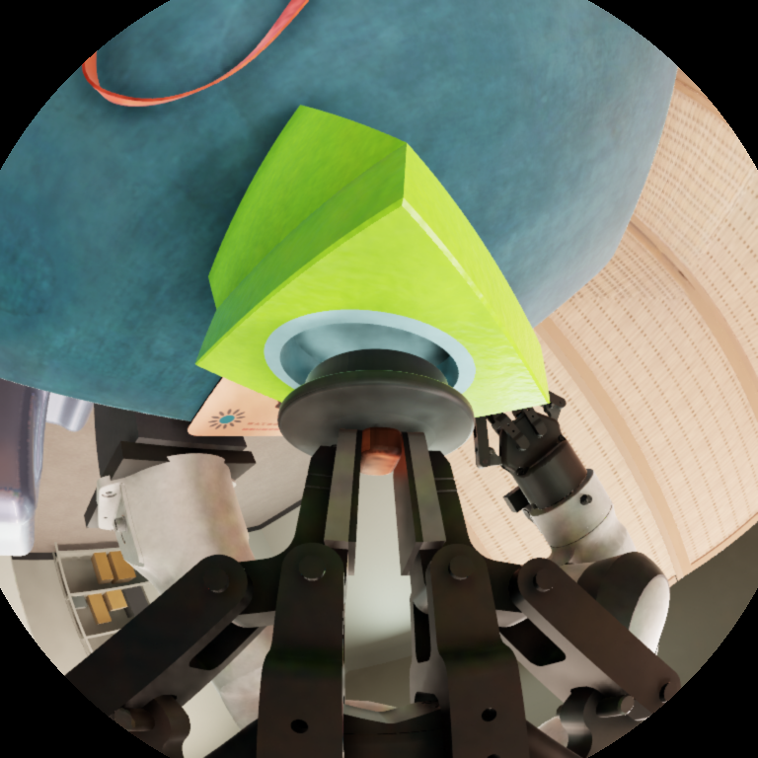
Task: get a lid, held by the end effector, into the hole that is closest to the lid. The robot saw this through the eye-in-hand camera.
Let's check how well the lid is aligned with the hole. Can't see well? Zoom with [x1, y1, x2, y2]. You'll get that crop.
[230, 280, 550, 600]
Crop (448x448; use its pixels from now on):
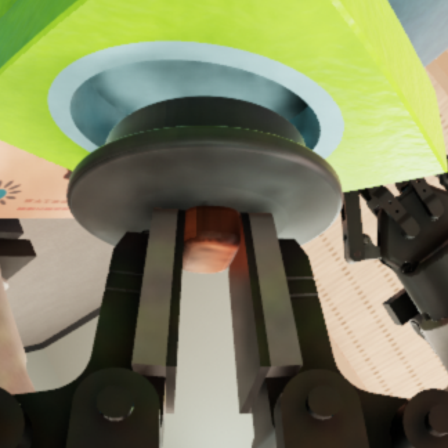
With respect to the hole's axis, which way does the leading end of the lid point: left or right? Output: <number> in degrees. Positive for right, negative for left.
-4
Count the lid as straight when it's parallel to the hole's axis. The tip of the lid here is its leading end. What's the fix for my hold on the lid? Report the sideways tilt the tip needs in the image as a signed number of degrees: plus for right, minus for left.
4°
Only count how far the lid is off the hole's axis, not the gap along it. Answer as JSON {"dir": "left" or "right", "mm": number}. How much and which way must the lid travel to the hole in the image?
{"dir": "left", "mm": 4}
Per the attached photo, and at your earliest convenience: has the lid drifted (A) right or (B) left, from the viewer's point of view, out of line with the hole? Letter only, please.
A
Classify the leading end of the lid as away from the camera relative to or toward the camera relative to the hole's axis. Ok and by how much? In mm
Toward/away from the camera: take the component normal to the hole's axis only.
0 mm
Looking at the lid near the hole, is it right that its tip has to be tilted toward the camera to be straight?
Yes
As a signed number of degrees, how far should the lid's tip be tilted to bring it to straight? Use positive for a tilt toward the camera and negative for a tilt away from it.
+10°
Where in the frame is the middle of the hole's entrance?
[193, 134]
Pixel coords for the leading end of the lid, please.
[205, 161]
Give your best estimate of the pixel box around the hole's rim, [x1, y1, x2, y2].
[69, 60, 320, 177]
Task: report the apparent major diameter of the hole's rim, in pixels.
252 px
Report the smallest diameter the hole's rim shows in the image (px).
115 px
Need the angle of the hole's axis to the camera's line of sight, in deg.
65 deg
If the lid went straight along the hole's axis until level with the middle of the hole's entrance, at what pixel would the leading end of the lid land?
[207, 135]
